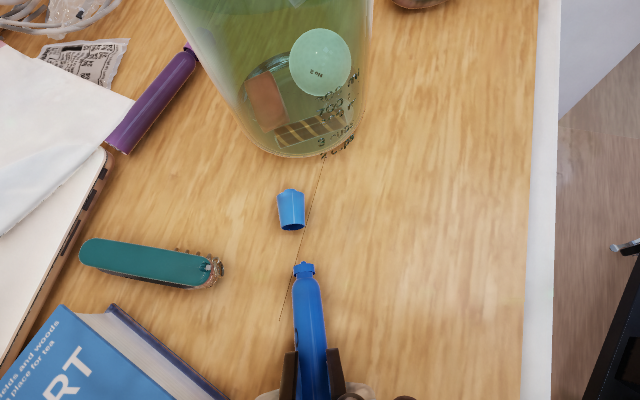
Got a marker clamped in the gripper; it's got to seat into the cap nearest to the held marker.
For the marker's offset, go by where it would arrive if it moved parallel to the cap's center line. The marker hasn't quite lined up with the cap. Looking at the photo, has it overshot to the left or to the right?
It has overshot to the right.
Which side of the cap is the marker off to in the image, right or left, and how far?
Right, 4.3 mm
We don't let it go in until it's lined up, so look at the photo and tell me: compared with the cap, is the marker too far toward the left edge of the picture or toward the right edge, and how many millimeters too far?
Toward the right edge, 4.3 mm
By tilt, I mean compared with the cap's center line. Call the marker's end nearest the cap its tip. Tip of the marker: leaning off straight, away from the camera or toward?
Away
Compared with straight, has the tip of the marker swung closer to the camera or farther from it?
farther
